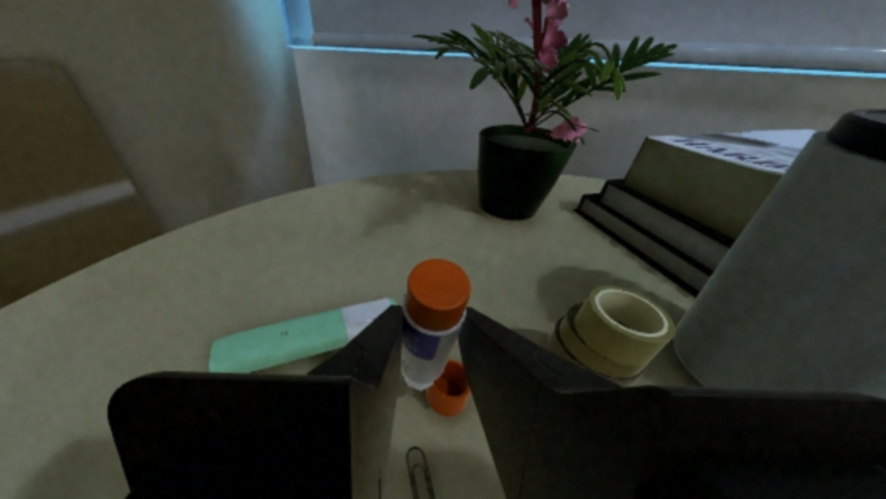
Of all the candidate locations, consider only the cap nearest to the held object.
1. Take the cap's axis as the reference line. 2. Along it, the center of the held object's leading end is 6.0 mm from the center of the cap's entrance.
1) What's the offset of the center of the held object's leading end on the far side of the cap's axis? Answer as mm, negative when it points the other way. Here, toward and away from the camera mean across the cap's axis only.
-5

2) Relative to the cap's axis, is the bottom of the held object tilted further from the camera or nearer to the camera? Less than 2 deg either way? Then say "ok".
Further

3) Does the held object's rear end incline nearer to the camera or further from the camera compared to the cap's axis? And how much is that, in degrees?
Nearer, 13 deg

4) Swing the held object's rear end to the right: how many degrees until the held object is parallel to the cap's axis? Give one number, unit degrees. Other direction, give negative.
-3

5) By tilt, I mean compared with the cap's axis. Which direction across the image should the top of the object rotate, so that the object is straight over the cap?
Left

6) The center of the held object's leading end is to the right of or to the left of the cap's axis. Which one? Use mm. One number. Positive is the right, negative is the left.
-15

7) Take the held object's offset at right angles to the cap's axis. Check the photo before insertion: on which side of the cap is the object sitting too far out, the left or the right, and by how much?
The left, 15 mm

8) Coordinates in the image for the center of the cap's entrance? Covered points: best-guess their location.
(450, 378)

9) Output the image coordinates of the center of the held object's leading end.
(419, 372)

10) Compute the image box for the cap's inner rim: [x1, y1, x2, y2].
[432, 361, 469, 396]

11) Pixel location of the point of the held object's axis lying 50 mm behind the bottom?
(429, 326)

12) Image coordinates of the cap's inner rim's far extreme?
(453, 362)

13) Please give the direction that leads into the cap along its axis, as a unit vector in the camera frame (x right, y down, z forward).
[-0.02, 0.80, 0.60]

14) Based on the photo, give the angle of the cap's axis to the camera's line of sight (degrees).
32 deg

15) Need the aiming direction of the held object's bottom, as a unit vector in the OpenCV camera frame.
[0.00, 0.65, 0.76]

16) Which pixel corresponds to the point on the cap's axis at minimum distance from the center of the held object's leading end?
(452, 371)

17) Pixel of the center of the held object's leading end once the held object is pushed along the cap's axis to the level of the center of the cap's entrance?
(418, 378)

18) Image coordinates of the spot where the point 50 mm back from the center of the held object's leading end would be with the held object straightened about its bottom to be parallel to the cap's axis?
(429, 300)
